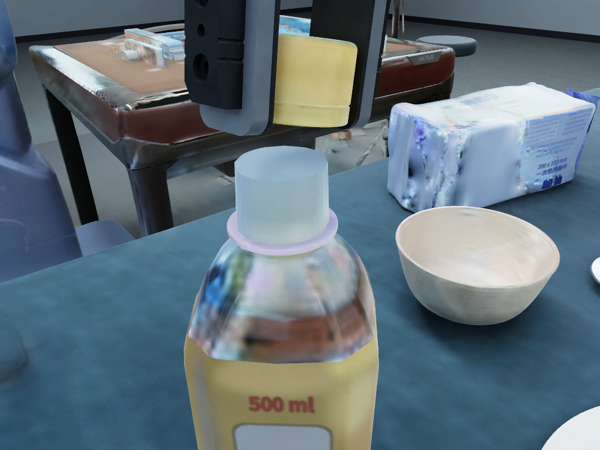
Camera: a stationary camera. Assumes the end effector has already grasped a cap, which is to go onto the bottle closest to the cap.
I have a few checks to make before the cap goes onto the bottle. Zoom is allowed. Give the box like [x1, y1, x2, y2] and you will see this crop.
[200, 20, 430, 250]
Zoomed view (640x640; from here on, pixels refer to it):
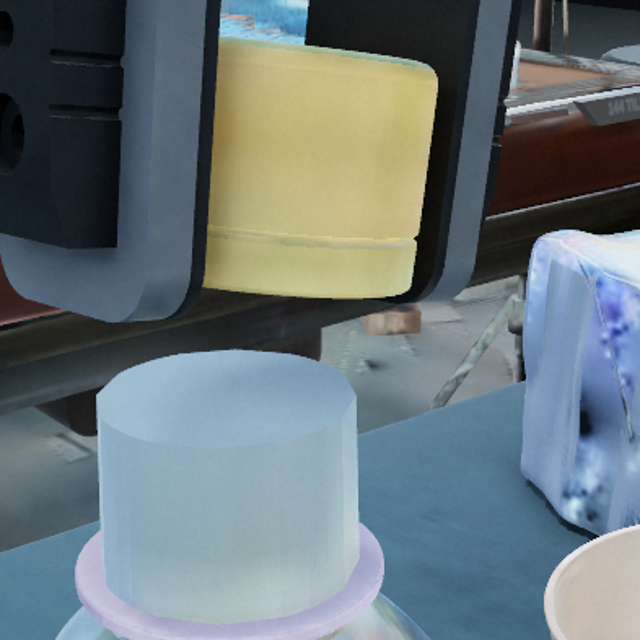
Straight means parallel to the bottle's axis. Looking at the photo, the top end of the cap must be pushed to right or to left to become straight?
left
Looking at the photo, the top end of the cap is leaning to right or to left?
right
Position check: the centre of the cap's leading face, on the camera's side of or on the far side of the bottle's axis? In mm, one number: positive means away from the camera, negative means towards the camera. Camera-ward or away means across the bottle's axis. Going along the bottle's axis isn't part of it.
1.7
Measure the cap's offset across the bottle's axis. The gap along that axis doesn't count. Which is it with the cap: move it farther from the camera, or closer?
Move it closer to the camera, 1.7 mm.
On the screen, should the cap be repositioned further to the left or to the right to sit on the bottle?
It should be repositioned further to the left.
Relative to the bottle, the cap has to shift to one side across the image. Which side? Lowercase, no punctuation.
left
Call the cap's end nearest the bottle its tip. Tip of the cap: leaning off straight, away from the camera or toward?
Toward
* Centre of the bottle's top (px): [225, 394]
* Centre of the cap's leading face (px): [251, 270]
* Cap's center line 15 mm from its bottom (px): [266, 113]
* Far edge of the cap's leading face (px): [245, 252]
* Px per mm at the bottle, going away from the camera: 3.6
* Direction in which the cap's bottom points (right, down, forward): [-0.10, 0.94, 0.33]
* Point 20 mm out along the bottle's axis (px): [216, 200]
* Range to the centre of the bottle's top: 14.2 cm
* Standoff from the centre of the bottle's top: 12.5 mm
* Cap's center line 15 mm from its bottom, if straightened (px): [246, 116]
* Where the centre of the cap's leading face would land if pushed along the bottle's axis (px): [254, 387]
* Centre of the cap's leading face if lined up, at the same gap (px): [220, 277]
